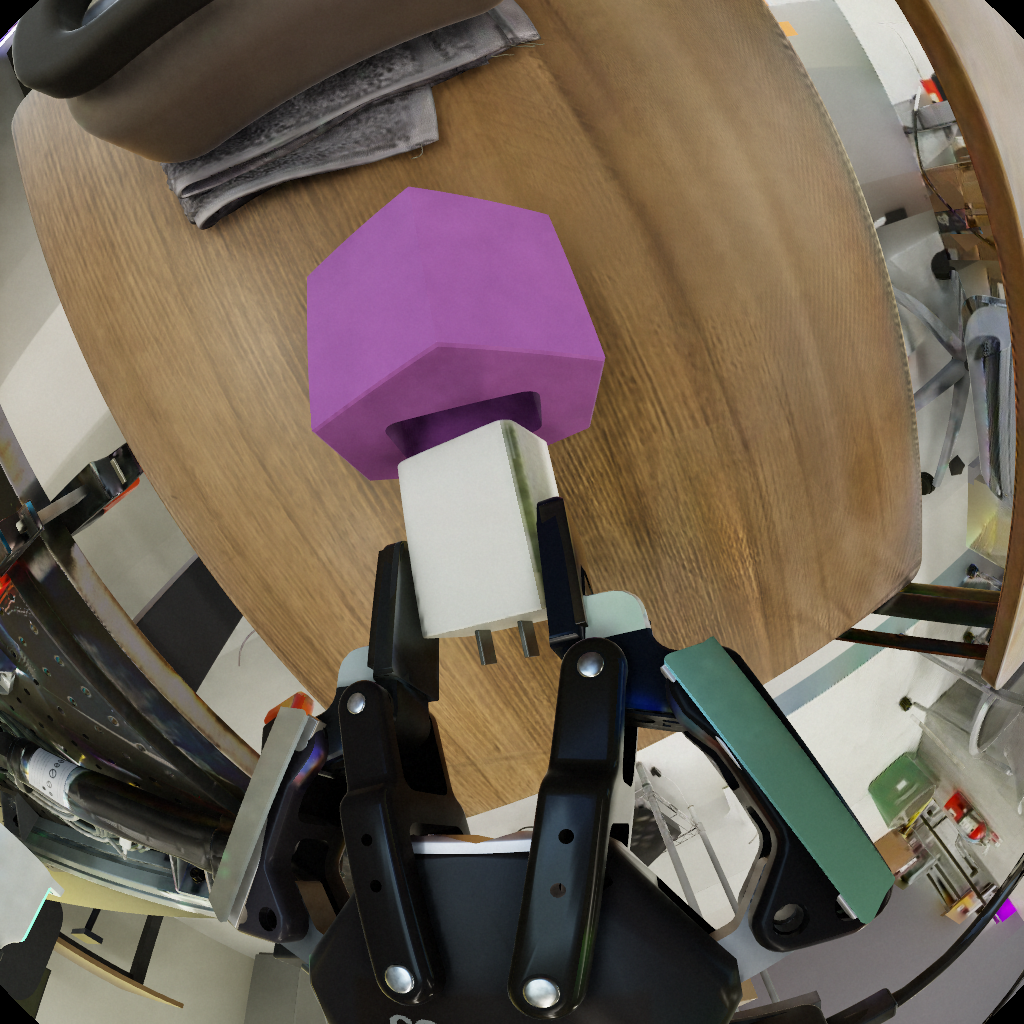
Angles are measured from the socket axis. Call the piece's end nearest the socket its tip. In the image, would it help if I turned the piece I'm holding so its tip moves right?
No
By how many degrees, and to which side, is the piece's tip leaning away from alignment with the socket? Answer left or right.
2 degrees, right
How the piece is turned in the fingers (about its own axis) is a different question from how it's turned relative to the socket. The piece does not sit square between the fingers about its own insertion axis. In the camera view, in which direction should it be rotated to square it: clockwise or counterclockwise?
Clockwise
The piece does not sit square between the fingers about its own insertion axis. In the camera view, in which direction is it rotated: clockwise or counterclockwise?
Counterclockwise
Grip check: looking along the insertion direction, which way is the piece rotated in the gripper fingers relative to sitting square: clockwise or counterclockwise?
Counterclockwise
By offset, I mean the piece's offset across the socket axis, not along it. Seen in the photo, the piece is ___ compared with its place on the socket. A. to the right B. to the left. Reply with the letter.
B
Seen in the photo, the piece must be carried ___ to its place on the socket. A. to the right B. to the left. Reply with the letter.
A
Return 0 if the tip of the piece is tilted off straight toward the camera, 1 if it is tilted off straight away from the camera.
1
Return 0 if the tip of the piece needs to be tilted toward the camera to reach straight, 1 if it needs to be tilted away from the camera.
0
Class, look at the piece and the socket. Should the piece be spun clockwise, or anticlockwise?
clockwise
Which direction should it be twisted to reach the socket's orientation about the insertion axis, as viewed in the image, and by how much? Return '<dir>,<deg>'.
clockwise,25
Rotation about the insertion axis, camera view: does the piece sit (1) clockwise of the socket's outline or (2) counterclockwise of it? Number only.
2
